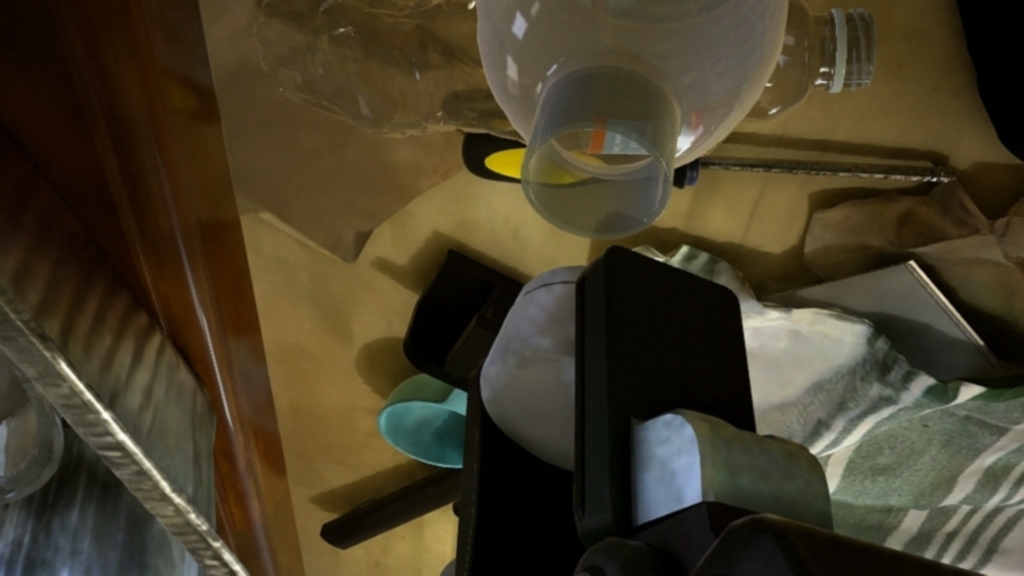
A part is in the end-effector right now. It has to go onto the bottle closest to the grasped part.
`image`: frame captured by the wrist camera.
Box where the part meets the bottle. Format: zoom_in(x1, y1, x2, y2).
zoom_in(320, 0, 840, 520)
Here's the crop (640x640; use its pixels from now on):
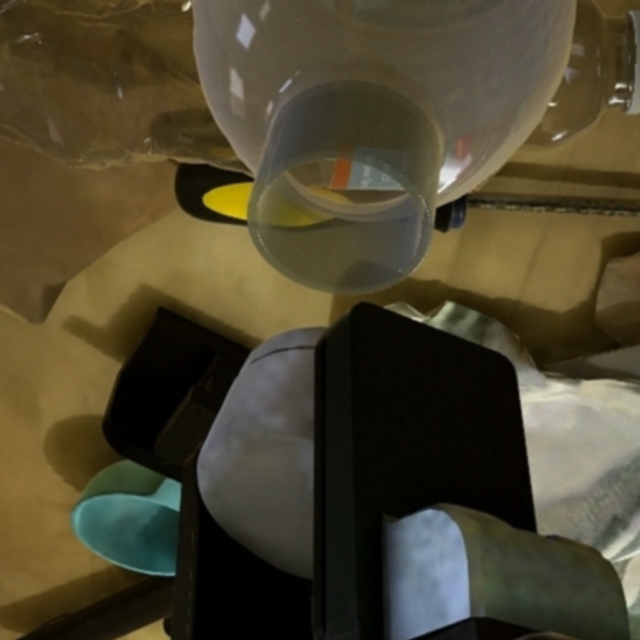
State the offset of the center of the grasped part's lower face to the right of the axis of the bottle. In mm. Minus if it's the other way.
5
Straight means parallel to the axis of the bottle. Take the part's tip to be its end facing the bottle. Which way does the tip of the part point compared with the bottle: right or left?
Right
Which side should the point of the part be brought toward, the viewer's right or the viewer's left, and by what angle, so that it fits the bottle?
The viewer's left, 9°
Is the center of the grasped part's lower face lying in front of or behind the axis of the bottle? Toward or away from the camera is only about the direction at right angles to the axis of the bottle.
in front
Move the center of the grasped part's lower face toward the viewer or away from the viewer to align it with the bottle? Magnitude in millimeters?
away, 2 mm
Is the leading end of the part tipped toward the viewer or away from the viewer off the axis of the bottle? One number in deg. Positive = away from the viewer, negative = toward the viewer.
3
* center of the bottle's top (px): (337, 227)
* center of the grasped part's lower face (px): (345, 412)
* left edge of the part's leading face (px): (237, 378)
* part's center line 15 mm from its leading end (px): (305, 510)
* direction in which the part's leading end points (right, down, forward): [0.35, -0.66, 0.67]
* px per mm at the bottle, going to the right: 7.3
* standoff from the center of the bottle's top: 33 mm
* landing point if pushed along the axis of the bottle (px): (377, 224)
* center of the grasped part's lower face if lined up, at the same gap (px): (298, 414)
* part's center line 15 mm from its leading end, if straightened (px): (327, 520)
